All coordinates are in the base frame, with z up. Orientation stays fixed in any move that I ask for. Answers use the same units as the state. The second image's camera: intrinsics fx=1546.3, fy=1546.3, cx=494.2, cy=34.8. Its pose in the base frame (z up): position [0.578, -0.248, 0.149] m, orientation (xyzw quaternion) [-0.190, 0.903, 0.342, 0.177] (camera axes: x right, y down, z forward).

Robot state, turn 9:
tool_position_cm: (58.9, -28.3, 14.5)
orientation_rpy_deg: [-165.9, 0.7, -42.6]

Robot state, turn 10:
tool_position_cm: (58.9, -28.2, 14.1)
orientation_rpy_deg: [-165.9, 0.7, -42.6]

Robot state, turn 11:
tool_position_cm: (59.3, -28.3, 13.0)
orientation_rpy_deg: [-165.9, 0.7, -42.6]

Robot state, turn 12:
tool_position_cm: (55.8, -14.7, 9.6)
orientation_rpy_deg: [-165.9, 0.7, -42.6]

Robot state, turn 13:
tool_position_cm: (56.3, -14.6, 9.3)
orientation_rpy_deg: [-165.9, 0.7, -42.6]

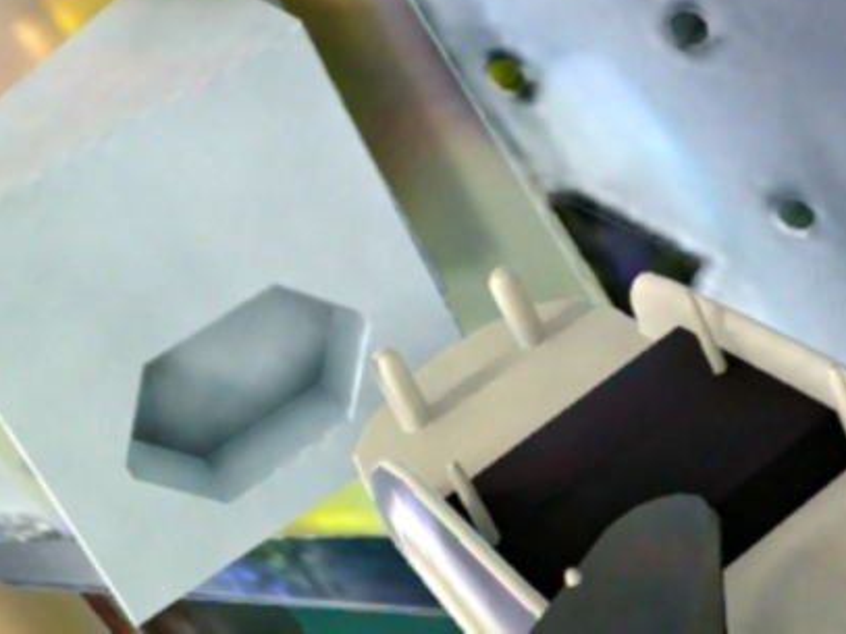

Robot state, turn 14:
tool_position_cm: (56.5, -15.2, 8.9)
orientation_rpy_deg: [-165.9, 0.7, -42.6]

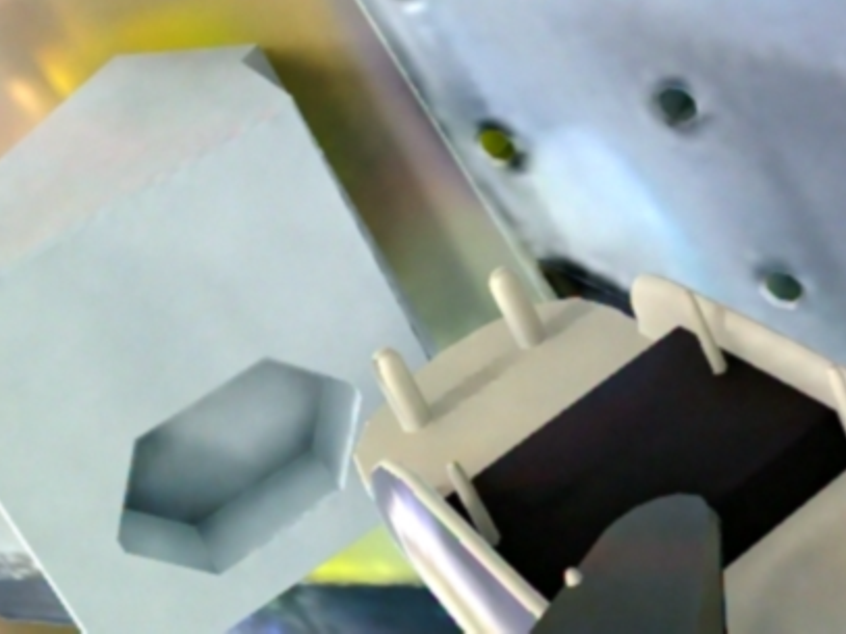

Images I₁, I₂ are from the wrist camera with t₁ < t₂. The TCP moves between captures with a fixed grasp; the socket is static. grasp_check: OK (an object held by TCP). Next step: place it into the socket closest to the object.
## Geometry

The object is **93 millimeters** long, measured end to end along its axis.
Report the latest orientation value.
[-165.9, 0.7, -42.6]
